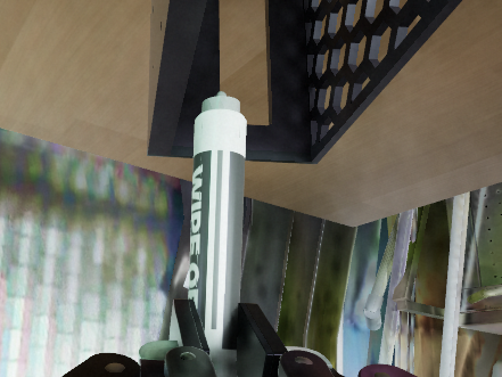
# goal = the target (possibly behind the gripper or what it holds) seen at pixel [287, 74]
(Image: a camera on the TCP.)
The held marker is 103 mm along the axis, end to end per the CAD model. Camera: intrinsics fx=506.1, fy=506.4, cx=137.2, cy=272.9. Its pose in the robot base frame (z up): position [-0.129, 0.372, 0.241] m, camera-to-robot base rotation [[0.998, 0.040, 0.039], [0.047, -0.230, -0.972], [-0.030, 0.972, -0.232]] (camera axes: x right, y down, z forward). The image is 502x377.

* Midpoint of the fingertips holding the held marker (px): (211, 326)
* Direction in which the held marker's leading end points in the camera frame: [0.05, -1.00, 0.08]
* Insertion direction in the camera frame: [0.03, -0.97, 0.23]
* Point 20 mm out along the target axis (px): (289, 128)
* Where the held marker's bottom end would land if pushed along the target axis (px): (221, 85)

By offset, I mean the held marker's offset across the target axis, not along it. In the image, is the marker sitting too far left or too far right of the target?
Left

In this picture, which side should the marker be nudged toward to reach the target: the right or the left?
It should be nudged toward the right.

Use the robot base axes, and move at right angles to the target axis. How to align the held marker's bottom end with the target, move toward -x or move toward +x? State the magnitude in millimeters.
+x, 20.5 mm

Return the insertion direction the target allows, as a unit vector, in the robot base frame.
[0.00, 0.00, -1.00]

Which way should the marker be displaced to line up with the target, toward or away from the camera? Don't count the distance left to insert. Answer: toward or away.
toward

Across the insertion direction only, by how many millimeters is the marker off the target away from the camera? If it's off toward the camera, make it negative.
+2.5 mm

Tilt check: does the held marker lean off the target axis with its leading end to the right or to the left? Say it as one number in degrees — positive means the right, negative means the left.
+3.1

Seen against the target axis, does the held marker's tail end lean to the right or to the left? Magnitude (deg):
Left, 3.1 deg

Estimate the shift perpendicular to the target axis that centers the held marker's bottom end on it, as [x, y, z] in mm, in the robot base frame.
[20.5, 8.5, 0.0]

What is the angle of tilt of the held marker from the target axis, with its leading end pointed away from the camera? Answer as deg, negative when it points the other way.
-8.6

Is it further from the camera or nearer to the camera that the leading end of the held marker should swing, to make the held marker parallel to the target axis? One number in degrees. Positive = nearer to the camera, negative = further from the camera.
-8.6

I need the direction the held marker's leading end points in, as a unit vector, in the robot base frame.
[0.01, 0.16, -0.99]
